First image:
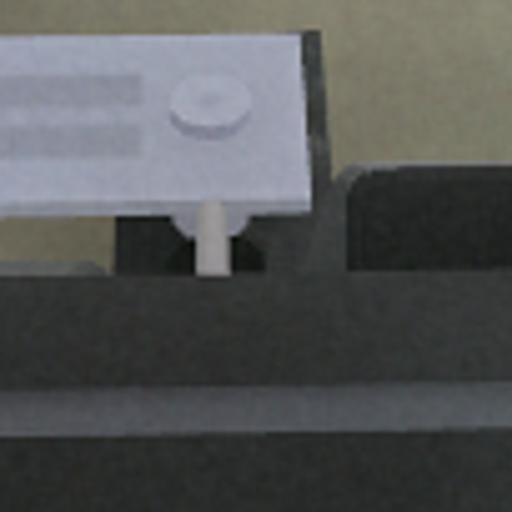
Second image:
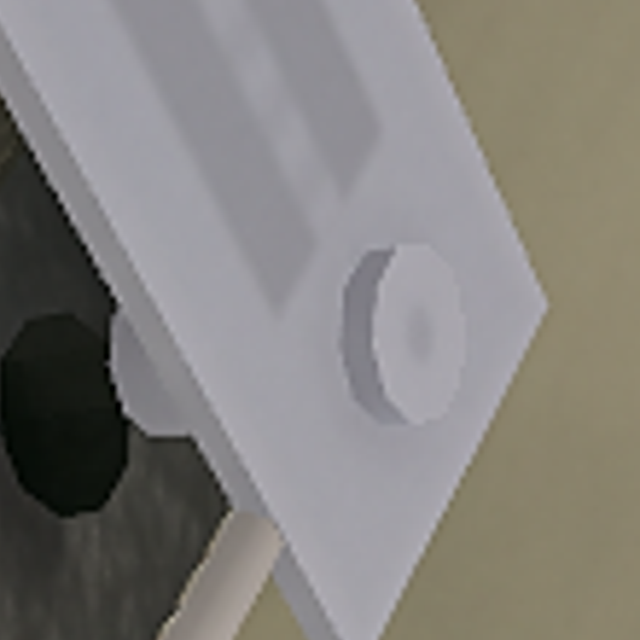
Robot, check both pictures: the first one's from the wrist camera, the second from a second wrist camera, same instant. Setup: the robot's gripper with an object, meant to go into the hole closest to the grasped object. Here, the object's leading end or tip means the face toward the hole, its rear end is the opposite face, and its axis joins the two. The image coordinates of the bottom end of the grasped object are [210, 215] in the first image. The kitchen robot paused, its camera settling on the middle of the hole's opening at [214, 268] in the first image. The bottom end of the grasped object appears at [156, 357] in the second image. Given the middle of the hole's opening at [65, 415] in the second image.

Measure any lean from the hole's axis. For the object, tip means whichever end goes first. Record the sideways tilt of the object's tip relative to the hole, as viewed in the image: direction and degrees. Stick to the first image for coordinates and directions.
Left, 5°
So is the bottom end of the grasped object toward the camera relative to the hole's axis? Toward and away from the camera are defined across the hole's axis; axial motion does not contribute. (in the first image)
No
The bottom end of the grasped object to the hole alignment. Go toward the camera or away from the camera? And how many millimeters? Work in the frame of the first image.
Toward, 2.8 mm
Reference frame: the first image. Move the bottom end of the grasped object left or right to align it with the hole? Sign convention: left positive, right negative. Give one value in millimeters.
0.2
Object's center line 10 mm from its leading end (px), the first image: [210, 118]
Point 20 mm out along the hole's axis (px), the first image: [189, 72]
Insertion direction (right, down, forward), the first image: [0.08, 0.83, 0.56]
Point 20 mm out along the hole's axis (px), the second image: [498, 343]
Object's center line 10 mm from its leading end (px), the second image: [375, 337]
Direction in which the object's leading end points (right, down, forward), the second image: [-0.76, -0.06, 0.64]
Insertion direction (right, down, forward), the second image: [-0.72, -0.01, 0.70]
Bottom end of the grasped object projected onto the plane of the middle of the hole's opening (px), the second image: [95, 368]
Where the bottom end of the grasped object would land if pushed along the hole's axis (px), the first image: [214, 244]
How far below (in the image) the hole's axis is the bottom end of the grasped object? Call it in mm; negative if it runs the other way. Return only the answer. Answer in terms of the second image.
-1.6
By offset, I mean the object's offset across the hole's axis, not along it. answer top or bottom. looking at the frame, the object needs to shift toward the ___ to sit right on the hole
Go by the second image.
bottom
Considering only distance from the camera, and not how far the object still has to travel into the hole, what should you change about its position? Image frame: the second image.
Move it closer to the camera
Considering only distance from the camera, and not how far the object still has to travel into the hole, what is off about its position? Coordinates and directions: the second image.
It is too far from the camera
